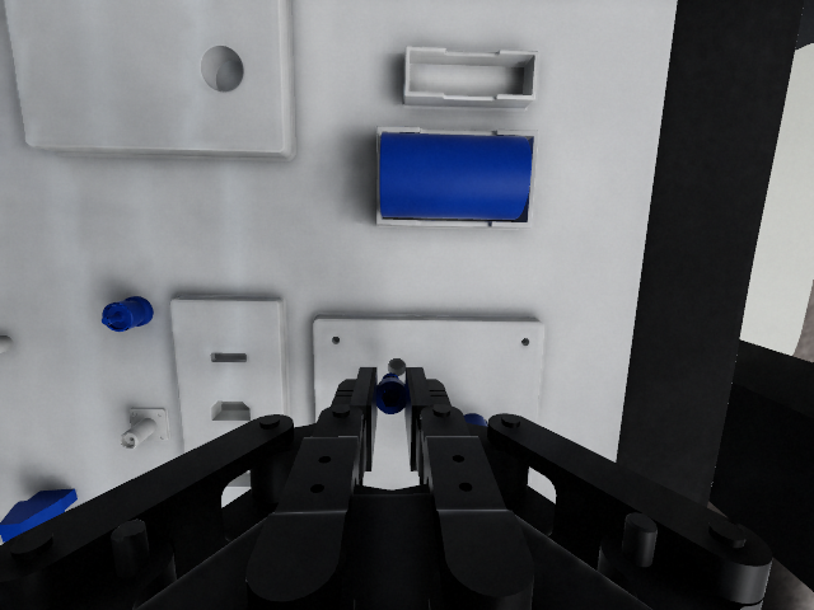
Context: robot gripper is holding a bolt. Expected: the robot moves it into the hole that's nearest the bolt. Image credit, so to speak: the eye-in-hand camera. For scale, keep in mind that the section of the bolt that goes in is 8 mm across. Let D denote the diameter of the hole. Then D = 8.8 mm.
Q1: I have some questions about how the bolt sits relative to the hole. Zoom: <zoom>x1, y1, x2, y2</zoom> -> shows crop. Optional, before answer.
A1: <zoom>330, 320, 460, 450</zoom>
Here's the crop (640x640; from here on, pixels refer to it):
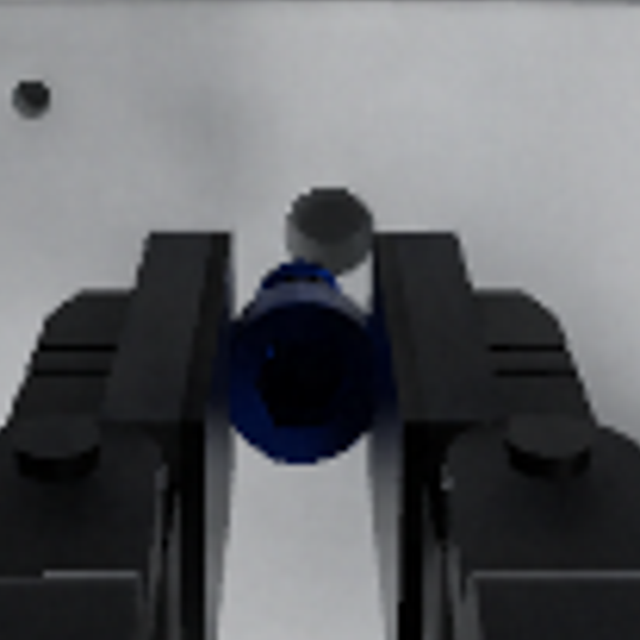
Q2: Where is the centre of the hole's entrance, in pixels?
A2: (328, 233)
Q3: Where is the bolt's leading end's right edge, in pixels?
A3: (343, 303)
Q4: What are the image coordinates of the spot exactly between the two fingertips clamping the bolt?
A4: (303, 383)
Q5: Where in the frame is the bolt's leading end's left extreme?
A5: (253, 303)
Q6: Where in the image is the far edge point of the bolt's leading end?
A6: (298, 348)
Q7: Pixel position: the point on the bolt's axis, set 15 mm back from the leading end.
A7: (300, 342)
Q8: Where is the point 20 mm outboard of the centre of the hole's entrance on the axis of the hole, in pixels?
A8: (329, 312)
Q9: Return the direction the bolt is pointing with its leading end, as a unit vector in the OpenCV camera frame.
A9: [-0.05, -0.02, 1.00]
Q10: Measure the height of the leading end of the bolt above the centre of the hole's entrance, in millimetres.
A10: 13.5
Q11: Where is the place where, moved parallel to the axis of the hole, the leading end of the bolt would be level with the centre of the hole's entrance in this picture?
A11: (300, 250)
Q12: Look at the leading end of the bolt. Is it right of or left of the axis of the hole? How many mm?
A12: 2.8 mm left
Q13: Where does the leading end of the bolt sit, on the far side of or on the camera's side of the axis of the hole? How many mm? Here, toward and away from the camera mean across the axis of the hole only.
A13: 1.8 mm to the far side
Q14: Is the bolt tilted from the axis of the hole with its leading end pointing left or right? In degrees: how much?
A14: 1.3° left
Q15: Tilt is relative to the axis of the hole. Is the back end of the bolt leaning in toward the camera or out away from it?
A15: toward
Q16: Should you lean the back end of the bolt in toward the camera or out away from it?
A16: away
